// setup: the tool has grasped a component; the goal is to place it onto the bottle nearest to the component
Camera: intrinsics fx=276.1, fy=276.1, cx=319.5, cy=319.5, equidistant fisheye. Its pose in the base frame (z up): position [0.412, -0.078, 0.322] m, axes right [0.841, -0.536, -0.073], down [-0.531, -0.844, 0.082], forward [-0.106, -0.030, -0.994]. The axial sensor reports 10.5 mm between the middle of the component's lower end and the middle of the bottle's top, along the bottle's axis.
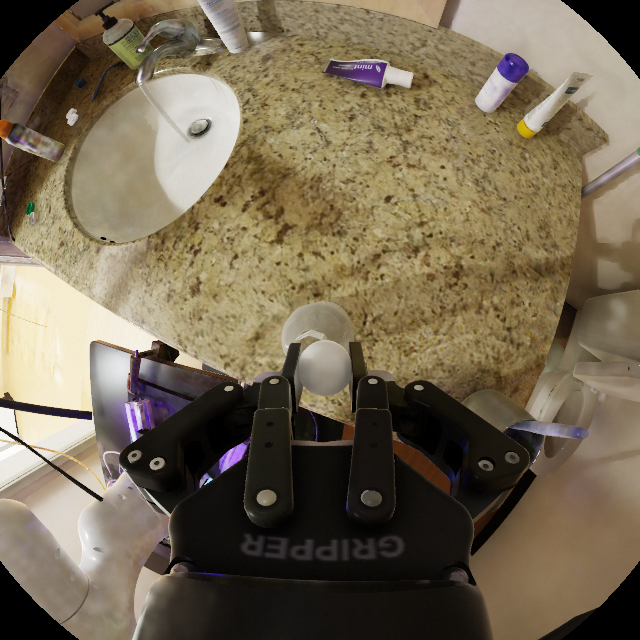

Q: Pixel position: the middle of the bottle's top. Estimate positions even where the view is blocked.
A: (309, 352)
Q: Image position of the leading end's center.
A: (325, 365)
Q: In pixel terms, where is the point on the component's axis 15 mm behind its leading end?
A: (324, 368)
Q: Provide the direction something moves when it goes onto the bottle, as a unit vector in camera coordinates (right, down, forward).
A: [0.07, -0.08, 0.99]
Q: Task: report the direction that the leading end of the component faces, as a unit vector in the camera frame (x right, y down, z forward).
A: [0.05, 0.04, 1.00]
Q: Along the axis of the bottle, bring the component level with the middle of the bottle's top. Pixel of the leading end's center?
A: (326, 360)
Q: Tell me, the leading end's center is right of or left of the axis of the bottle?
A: right
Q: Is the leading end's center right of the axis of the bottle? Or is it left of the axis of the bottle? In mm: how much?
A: 10.1 mm right
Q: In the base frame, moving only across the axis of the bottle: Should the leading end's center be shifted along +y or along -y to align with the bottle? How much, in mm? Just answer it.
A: 9.9 mm +y
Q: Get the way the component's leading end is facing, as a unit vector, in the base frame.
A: [-0.09, -0.09, -0.99]
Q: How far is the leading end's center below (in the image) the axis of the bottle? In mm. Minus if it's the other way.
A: 5.3
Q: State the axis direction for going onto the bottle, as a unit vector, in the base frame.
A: [0.00, 0.00, -1.00]
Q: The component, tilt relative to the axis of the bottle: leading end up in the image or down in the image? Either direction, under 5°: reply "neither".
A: down
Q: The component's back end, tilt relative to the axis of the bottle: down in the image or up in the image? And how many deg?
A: 7.2° up
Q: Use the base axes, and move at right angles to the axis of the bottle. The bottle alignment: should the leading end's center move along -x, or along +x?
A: -x
